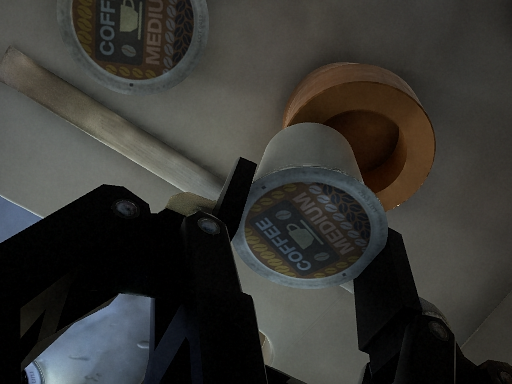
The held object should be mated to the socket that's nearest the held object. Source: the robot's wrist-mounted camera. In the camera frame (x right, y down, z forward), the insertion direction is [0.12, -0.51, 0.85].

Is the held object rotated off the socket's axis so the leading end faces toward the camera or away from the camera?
Toward
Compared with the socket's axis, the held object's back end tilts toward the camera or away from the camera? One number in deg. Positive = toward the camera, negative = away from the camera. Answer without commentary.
-4
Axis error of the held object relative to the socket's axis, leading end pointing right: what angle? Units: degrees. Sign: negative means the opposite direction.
0
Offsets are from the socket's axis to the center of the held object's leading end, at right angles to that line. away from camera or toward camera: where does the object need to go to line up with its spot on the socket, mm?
away from camera, 4 mm
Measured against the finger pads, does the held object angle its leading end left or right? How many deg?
Left, 3 deg
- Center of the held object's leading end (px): (308, 162)
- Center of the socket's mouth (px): (356, 156)
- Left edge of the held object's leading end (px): (263, 166)
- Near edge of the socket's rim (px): (354, 109)
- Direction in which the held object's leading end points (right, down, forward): [0.11, -0.57, 0.82]
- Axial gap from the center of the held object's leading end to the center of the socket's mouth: 10 mm
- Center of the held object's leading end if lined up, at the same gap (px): (358, 167)
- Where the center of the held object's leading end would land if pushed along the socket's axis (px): (308, 151)
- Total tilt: 4 deg
